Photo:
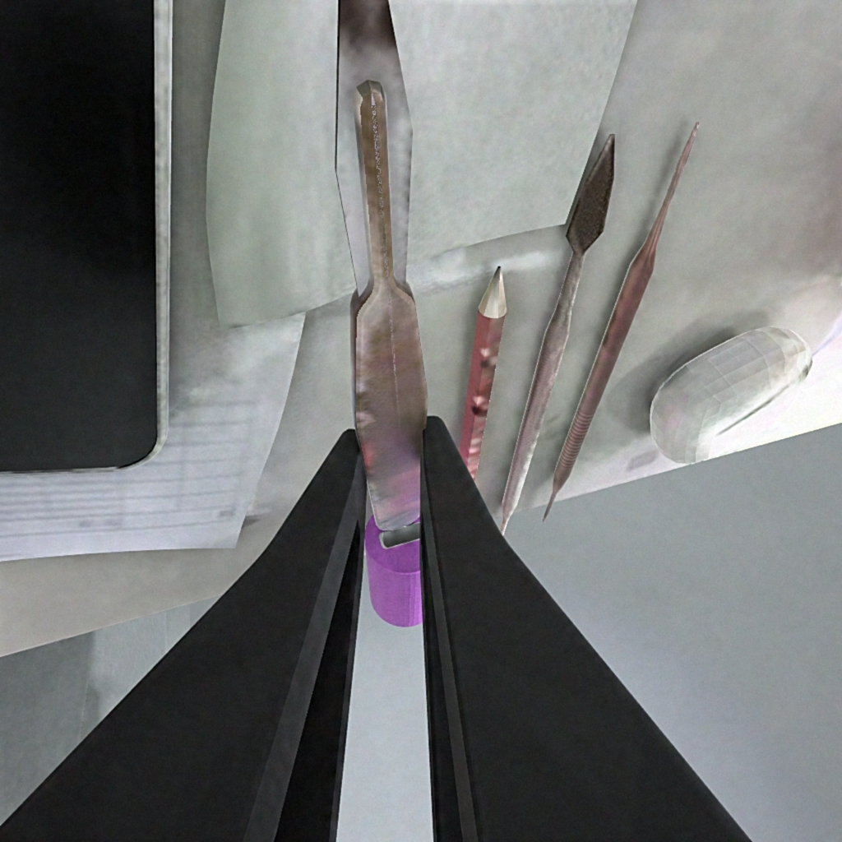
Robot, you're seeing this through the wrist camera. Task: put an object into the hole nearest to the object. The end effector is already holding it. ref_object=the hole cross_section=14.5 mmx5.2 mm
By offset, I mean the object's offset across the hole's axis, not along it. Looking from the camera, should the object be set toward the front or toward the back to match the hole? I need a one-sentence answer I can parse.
It should be set toward the back.
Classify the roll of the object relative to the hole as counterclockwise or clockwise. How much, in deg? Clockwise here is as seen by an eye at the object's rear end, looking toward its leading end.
0°
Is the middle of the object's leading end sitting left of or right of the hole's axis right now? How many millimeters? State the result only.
Left, 2 mm
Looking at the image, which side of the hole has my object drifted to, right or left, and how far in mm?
Left, 2 mm
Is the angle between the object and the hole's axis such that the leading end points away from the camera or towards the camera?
Away
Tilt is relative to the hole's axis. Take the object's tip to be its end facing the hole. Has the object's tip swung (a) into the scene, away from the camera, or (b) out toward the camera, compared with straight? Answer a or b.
a
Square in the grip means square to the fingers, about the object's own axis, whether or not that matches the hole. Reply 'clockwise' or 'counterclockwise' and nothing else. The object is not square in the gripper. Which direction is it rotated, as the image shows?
counterclockwise
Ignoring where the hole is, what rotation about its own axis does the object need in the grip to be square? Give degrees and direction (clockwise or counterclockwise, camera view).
18° clockwise
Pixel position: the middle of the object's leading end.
(398, 524)
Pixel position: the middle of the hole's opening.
(405, 534)
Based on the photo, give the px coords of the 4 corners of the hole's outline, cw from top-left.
(380, 533), (426, 520), (431, 535), (385, 548)
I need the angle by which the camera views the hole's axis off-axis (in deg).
29°
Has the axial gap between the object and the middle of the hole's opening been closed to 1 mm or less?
No
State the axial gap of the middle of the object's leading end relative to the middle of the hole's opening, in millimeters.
13 mm
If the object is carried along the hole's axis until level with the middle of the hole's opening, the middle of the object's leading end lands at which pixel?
(398, 546)
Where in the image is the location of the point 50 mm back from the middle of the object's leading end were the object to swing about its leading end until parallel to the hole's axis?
(398, 401)
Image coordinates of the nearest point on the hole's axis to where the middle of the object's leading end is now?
(406, 511)
